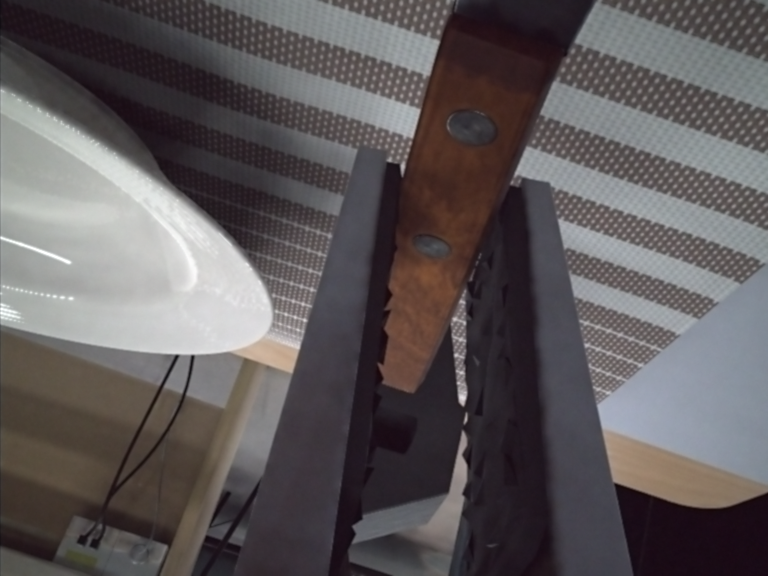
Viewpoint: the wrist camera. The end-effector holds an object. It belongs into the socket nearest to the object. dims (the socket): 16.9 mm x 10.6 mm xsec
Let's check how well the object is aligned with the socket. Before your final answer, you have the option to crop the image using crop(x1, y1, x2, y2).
crop(230, 230, 520, 520)
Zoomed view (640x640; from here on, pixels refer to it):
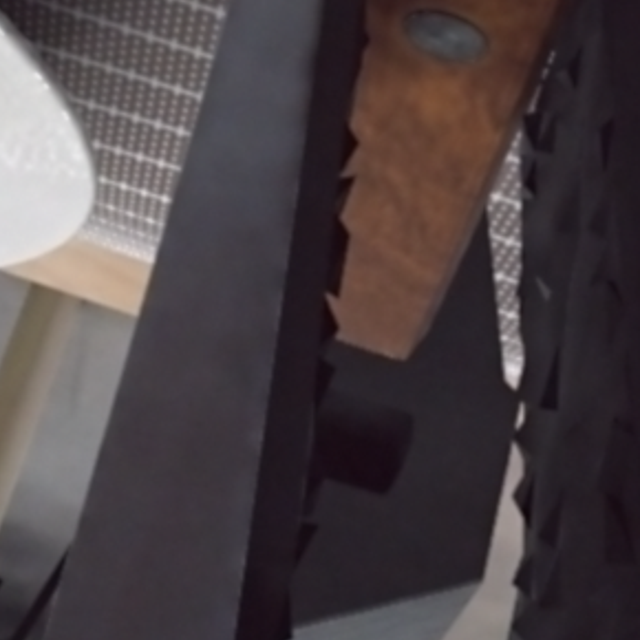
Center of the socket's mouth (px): (338, 436)
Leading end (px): (356, 300)
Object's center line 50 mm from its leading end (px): (442, 56)
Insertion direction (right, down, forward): [-0.12, 0.50, 0.86]
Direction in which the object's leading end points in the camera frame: [-0.12, 0.44, 0.89]
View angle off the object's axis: 22°
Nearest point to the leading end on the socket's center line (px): (380, 316)
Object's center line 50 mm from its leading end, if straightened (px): (443, 20)
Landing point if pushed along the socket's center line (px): (318, 422)
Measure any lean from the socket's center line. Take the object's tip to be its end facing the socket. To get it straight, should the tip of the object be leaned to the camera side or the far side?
Lean it 3° to the camera side.
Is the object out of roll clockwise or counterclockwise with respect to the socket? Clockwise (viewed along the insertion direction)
Clockwise
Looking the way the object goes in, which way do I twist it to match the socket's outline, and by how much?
Counterclockwise, 3°
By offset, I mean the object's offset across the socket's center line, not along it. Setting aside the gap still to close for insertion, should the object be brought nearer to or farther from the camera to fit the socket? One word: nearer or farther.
nearer
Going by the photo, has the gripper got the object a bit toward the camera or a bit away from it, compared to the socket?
A bit away from the camera, 0.8 mm.
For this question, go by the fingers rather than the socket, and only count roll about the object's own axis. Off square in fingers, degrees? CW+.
+11°
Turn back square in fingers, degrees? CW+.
-11°
